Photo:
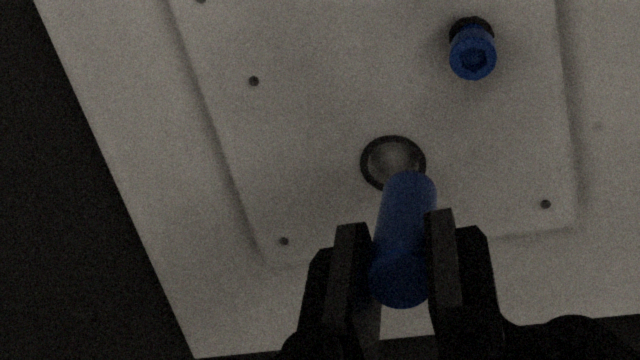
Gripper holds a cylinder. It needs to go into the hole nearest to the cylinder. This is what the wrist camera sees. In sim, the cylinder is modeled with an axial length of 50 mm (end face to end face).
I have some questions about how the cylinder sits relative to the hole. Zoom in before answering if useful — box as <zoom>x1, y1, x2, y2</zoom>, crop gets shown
<zoom>230, 20, 570, 360</zoom>
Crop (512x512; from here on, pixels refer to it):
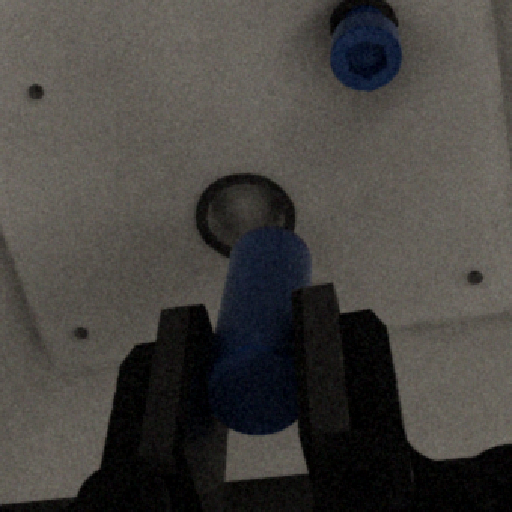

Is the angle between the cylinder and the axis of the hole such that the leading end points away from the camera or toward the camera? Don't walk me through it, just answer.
away

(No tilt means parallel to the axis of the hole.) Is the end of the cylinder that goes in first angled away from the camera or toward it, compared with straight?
away

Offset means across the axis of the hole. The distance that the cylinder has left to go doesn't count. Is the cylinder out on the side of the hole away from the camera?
No

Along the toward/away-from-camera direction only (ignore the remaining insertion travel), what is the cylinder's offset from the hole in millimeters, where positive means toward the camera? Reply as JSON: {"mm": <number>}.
{"mm": 5.0}

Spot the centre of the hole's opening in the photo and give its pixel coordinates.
(245, 218)

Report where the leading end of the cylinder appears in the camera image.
(270, 262)

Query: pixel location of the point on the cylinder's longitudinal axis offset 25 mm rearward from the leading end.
(265, 319)

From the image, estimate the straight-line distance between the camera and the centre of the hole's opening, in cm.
24.9 cm

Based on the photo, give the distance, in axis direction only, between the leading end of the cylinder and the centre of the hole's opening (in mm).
25.5 mm

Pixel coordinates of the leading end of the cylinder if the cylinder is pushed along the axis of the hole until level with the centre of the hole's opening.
(276, 201)

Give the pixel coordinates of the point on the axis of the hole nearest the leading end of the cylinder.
(237, 280)

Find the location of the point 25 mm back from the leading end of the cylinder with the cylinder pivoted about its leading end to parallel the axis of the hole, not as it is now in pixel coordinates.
(264, 336)
